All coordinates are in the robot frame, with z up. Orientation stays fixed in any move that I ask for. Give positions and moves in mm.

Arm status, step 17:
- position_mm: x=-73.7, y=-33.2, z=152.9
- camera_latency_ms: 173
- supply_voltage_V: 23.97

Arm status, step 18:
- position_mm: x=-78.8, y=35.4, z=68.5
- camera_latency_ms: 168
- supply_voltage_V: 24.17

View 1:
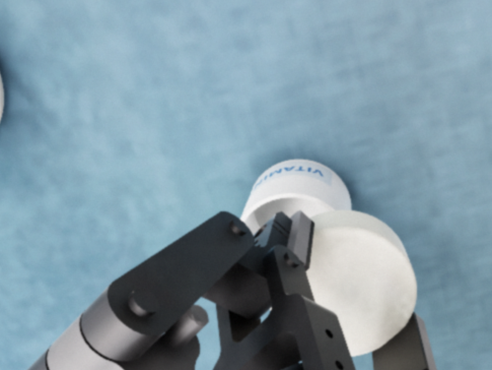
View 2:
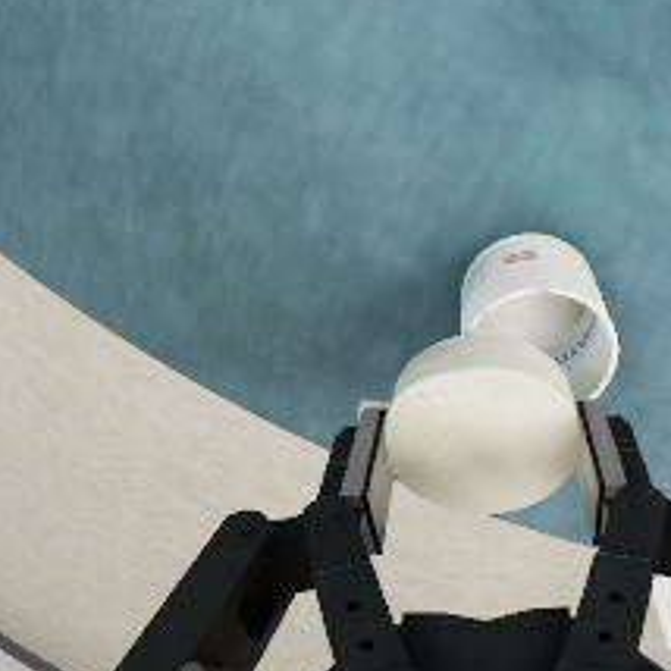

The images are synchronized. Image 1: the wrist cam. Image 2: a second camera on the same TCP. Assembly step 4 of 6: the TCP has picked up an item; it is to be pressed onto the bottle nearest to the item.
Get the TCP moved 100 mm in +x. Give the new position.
x=21.2, y=35.4, z=68.5
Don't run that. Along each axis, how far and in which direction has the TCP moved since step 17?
x=-5.1, y=68.6, z=-84.4
